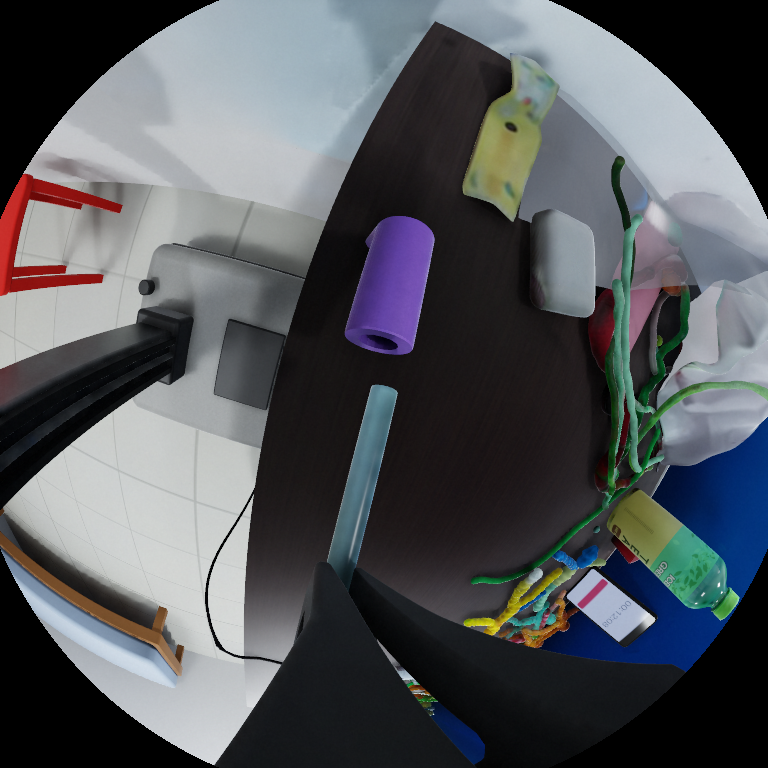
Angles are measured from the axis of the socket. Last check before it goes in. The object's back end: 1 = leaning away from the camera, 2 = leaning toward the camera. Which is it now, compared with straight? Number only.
2

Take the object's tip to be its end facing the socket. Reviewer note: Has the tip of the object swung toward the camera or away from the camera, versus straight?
The tip has swung 9° away from the camera.

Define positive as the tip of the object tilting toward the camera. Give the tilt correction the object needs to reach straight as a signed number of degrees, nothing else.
9

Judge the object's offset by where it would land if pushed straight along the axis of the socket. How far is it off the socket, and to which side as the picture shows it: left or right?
5 mm to the right

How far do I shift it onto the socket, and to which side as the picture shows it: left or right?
5 mm to the left

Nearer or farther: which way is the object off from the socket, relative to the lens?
Farther

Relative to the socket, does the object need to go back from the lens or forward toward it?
Forward toward the lens, 2 mm.

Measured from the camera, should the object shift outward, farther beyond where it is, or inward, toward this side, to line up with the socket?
Inward
